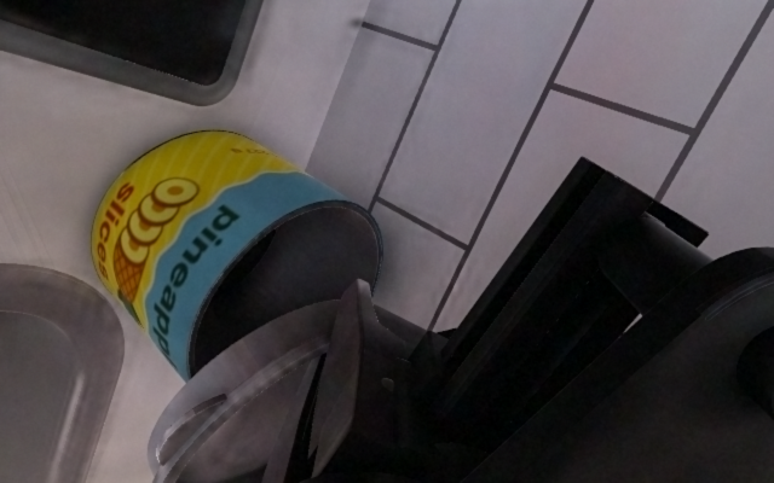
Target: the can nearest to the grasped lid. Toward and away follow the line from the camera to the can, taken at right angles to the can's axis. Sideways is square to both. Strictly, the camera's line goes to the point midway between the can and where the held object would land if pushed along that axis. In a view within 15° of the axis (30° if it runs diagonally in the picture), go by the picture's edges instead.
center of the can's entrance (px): (299, 310)
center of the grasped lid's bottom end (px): (281, 394)
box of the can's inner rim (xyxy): [195, 206, 378, 403]
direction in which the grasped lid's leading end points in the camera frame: [-0.60, -0.61, 0.52]
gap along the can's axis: 15.3 mm
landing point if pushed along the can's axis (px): (242, 355)

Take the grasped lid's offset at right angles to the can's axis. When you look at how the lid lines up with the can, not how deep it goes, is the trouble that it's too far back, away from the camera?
No

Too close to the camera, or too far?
Too close.

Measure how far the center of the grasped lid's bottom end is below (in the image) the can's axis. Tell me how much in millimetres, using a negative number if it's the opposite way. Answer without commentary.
17.8

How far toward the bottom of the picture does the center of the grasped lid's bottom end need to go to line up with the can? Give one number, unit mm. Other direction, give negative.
-17.8
